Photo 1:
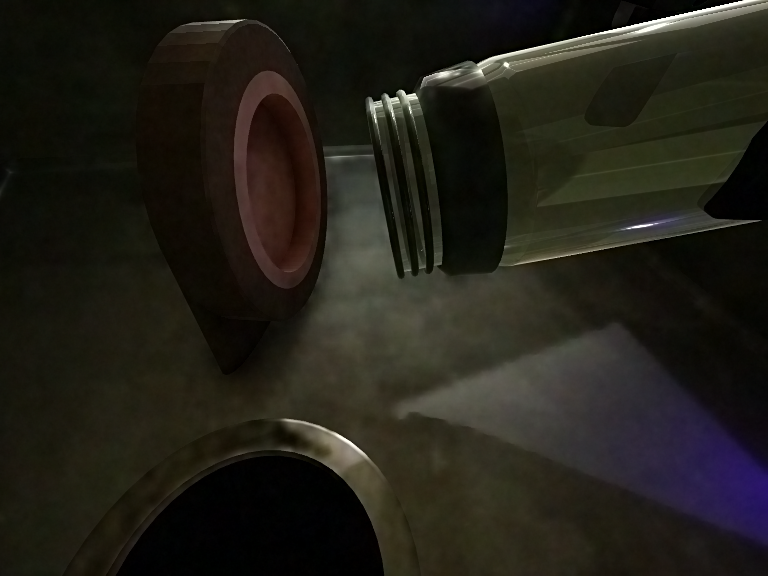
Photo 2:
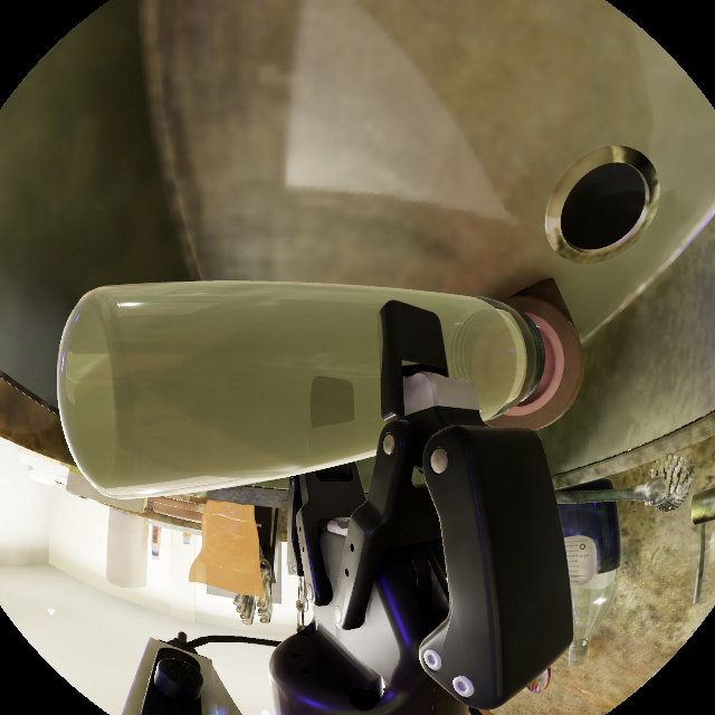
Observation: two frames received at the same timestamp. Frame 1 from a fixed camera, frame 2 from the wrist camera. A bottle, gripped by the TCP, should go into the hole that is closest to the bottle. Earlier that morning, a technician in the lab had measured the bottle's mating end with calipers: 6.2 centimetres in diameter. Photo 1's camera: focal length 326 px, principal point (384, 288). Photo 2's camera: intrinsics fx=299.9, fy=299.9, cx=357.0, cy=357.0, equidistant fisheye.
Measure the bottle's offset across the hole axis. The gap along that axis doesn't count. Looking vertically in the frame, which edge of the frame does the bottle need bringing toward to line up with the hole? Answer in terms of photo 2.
The bottom edge
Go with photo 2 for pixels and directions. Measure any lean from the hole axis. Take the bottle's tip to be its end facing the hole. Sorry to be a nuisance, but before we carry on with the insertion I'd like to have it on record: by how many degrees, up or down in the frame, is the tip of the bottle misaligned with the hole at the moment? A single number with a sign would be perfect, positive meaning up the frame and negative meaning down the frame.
+12°
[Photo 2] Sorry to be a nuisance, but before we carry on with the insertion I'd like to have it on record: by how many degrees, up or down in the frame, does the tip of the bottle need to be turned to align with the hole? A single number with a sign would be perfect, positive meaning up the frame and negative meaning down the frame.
-12°
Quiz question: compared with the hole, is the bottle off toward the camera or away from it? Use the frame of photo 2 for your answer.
Toward it
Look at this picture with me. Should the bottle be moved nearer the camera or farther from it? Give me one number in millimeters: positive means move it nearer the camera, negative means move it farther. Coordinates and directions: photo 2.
-6 mm
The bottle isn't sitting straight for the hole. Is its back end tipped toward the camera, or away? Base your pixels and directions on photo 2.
Away
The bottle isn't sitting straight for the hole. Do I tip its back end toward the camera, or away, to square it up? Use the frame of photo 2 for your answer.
Toward
